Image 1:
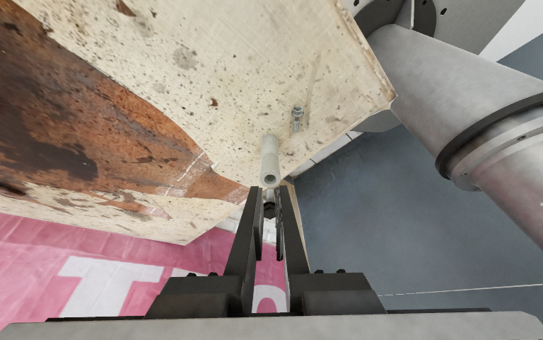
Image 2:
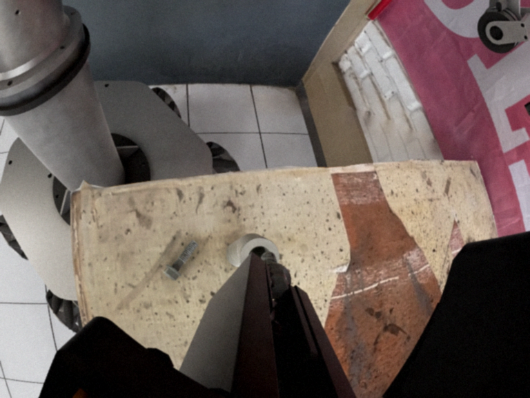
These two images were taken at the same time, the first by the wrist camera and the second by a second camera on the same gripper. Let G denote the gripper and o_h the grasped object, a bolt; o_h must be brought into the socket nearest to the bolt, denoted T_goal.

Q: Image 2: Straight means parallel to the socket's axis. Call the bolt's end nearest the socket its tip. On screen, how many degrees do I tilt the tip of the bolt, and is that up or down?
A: 8.3°, down
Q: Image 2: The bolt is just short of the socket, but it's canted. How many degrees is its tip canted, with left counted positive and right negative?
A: -6.3°
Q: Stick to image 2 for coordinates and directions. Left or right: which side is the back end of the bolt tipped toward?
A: Left
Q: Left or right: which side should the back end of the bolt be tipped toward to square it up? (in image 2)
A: Right
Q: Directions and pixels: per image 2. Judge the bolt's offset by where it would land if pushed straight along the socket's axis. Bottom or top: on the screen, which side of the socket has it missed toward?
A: top
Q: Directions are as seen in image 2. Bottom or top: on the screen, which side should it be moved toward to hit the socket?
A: bottom
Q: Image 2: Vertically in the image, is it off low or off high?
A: High
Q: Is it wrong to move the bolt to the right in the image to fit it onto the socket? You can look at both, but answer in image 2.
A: Yes
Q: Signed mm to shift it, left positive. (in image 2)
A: 2.1 mm
